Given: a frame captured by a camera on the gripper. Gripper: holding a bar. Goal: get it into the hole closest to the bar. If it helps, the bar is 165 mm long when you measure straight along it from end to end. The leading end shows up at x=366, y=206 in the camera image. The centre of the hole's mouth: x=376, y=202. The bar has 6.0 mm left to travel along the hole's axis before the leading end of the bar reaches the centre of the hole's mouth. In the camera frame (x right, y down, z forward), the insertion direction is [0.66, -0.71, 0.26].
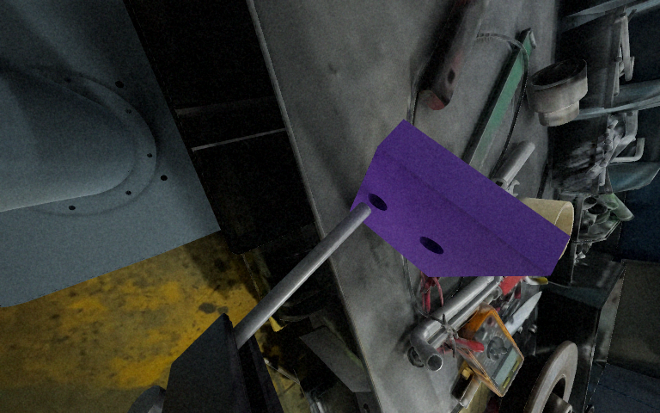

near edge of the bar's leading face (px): x=368, y=204
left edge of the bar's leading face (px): x=360, y=201
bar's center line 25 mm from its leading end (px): x=337, y=235
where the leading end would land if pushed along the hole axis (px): x=372, y=199
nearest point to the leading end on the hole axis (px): x=370, y=209

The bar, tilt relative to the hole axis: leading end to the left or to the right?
right
